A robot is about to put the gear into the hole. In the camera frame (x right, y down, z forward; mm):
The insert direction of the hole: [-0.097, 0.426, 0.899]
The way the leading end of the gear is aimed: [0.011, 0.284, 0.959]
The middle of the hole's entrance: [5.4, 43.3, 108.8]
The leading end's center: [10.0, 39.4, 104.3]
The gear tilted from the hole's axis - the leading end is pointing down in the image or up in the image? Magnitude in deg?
Up, 8.9 degrees

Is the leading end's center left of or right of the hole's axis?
Right

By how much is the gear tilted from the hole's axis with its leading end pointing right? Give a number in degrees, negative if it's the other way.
6.1

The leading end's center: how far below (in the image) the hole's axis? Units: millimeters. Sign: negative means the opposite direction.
-1.6
